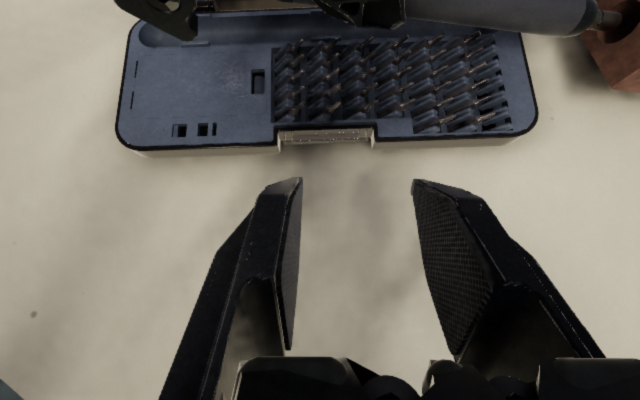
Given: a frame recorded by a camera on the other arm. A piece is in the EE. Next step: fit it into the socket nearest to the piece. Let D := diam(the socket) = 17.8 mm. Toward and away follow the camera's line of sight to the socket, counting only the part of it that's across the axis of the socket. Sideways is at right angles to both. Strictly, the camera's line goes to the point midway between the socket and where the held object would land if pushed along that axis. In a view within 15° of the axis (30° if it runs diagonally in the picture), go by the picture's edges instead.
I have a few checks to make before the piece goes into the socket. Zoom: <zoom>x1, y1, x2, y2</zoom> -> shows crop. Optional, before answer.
<zoom>470, 0, 640, 170</zoom>
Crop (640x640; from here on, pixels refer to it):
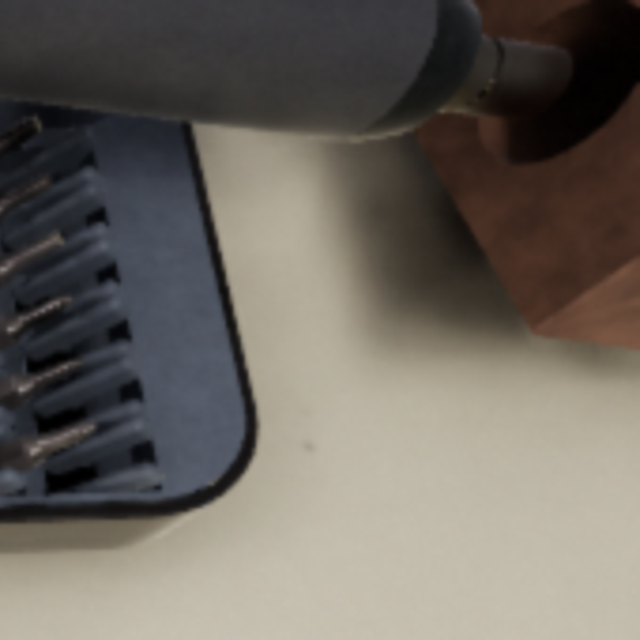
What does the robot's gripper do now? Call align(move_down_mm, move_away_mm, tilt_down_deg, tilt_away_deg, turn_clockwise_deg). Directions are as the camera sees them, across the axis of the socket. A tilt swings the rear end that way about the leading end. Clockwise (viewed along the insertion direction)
align(-0.5, 1.8, -2, -2, 0)
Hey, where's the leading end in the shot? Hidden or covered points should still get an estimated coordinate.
(539, 85)
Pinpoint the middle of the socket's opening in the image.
(559, 84)
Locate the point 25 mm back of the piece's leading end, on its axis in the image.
(363, 60)
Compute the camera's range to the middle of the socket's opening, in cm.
21.2 cm
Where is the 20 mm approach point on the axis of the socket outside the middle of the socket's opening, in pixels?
(431, 58)
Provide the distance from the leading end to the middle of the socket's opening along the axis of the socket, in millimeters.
4.8
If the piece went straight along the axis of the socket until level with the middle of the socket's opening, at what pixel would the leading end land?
(570, 91)
